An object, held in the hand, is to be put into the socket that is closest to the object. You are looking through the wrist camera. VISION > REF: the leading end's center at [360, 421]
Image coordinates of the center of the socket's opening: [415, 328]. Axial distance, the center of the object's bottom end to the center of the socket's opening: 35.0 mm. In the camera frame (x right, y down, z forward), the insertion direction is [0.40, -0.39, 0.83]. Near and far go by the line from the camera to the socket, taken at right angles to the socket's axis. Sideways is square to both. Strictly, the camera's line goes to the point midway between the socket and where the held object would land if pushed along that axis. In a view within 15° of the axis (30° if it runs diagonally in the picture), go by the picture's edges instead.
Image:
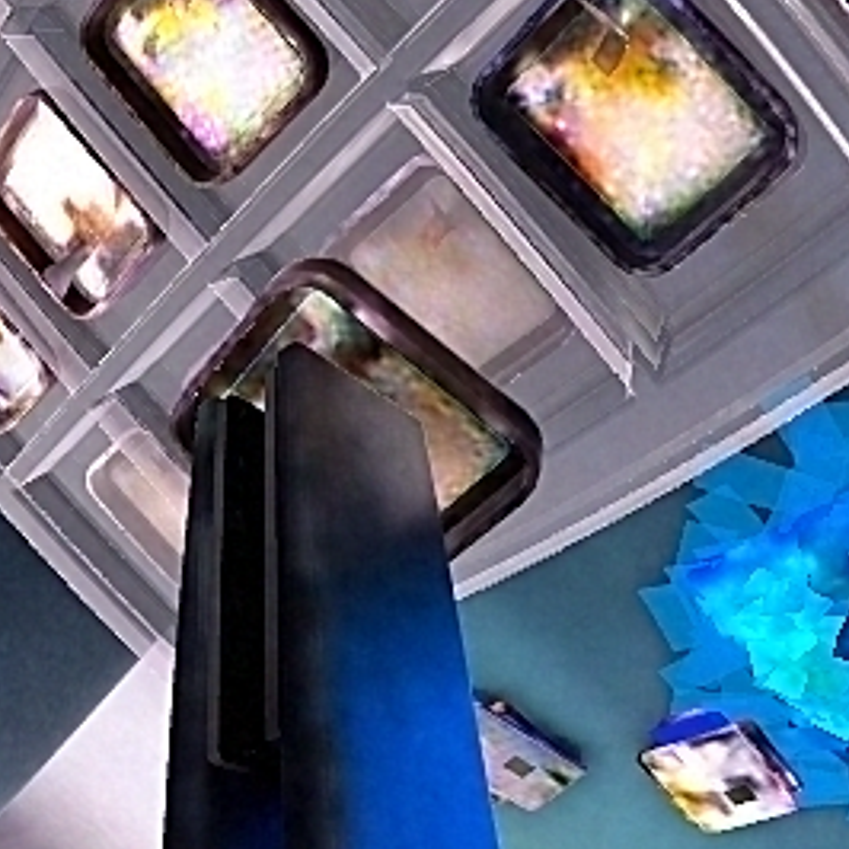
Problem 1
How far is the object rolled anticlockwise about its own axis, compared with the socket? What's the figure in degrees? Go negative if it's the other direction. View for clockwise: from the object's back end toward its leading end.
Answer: 7

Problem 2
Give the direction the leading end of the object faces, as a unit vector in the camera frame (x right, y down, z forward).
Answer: [0.24, -0.42, 0.87]

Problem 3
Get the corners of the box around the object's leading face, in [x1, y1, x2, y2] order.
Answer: [176, 231, 565, 575]

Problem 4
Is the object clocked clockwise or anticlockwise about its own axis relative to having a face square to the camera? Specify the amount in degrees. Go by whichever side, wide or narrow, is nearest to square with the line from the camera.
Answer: 16° clockwise

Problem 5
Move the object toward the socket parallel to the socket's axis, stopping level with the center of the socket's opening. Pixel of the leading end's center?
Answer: [441, 325]

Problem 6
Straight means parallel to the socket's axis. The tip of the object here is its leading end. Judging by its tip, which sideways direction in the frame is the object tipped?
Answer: Left

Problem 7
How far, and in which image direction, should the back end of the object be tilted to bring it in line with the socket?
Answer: 8° to the left

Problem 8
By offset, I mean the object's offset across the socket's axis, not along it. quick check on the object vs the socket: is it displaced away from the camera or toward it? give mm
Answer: toward the camera, 4.0 mm
